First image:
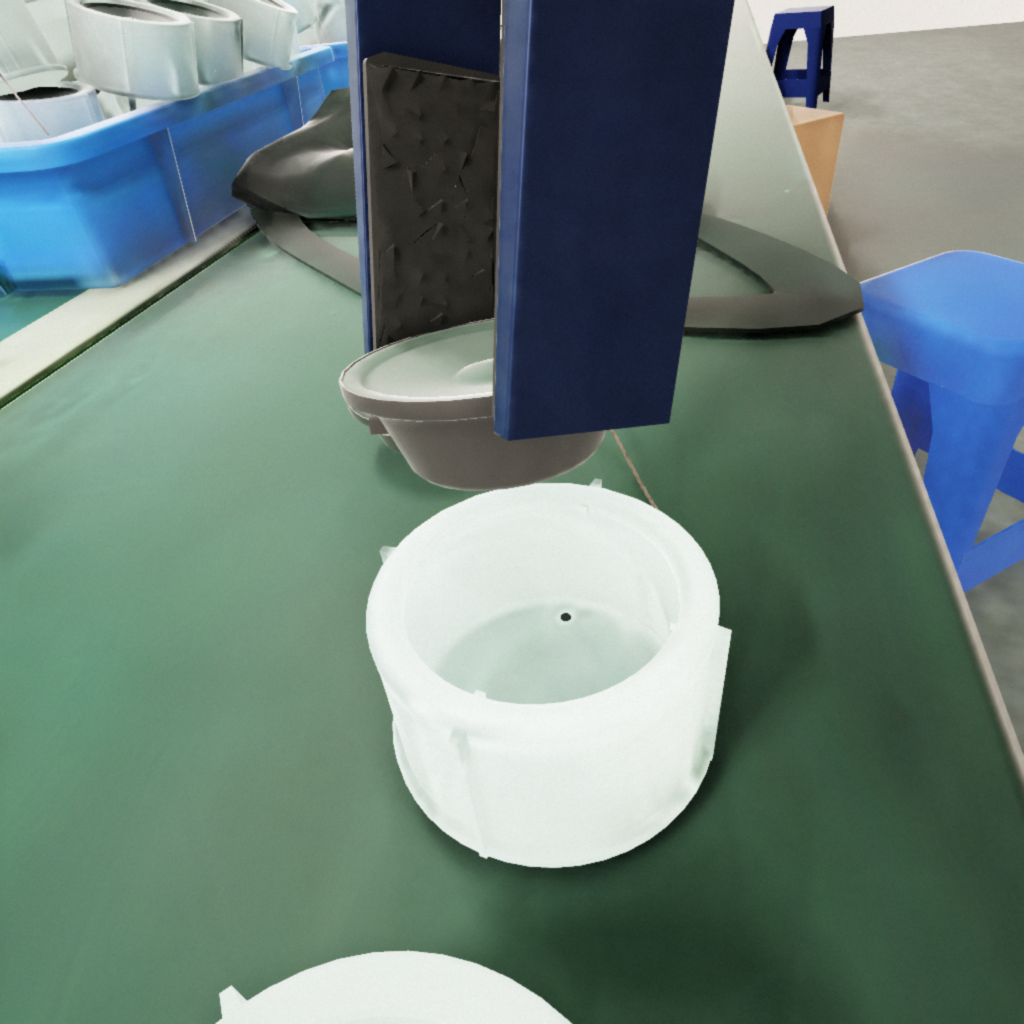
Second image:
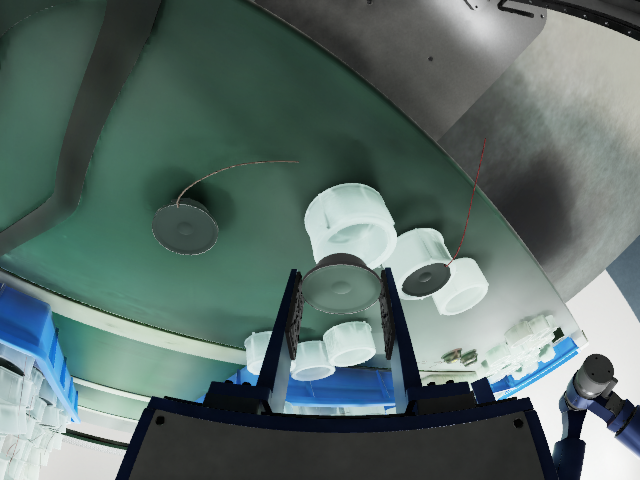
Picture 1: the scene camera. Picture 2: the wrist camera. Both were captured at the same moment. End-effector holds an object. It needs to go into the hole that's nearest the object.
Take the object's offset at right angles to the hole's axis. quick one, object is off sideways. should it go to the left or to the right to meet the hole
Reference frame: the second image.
to the right
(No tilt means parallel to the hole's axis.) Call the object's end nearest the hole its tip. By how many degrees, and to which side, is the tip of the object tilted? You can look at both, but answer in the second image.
11° to the right
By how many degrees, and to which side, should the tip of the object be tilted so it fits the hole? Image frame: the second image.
11° to the left
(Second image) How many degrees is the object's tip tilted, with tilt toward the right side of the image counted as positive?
11°
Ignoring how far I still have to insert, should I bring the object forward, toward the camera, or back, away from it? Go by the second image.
I should bring it back.
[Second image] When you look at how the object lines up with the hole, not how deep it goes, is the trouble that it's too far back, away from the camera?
No
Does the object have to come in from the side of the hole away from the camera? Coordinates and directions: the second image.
No
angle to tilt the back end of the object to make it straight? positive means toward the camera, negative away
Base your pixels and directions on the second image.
-6°
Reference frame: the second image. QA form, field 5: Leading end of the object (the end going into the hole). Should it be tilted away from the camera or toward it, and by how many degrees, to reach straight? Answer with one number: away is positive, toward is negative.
-6°
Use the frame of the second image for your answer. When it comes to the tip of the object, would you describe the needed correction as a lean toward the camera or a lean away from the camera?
Toward
